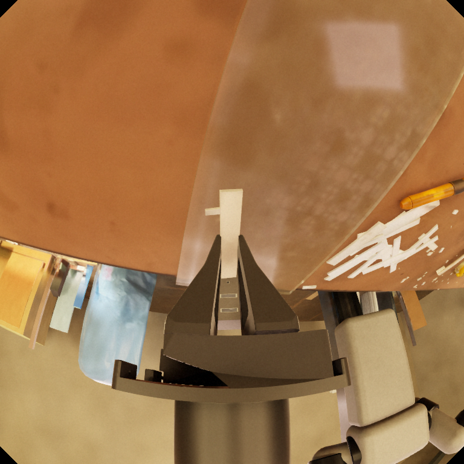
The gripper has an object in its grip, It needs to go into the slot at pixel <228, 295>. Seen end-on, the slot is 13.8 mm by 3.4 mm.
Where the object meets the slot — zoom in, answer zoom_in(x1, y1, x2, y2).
zoom_in(190, 220, 290, 320)
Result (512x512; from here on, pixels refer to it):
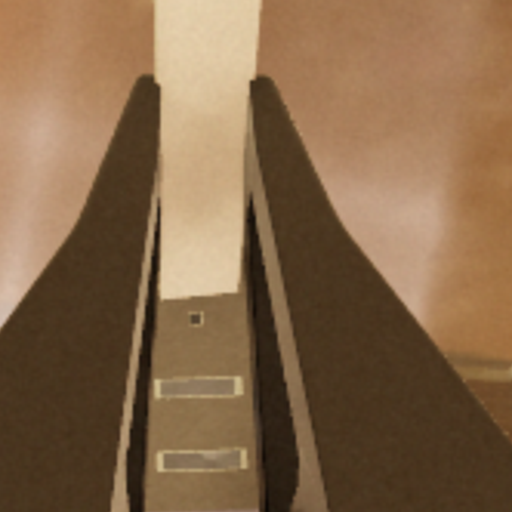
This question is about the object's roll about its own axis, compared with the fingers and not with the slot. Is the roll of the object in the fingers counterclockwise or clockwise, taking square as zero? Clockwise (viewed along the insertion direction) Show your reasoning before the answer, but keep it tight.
Across its leading end, its midline runs from (159, 293) to (237, 286)
Square in the fingers, that would run from (159, 290) to (237, 290)
So it's rolled about 6° counterclockwise
=> Counterclockwise
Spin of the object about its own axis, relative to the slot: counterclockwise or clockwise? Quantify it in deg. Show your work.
Across its leading end, its midline runs from (159, 293) to (237, 286)
Matched to the slot, that would run from (159, 291) to (237, 289)
So it's rolled about 5° counterclockwise
=> 5 degrees counterclockwise
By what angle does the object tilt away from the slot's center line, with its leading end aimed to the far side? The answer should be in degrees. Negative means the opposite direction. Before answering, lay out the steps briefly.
If it were straight, the object would be seen about 29° from end-on
It's seen about 34° from end-on
Its tail end leans 34 - 29 = 5° to the far side, so its leading end points to the near side
=> -5
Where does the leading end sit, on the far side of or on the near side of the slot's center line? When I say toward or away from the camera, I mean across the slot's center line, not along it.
Far side
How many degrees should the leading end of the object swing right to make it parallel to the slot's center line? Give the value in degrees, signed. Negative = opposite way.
0
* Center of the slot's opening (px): (198, 387)
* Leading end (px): (198, 290)
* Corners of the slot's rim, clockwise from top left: (160, 380), (235, 377), (236, 394), (160, 397)
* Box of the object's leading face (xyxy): [158, 280, 238, 300]
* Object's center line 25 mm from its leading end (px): (199, 195)
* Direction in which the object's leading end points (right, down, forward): [-0.02, 0.72, 0.70]
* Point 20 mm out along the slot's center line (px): (198, 339)
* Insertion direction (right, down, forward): [-0.01, 0.65, 0.76]
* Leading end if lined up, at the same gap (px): (198, 322)
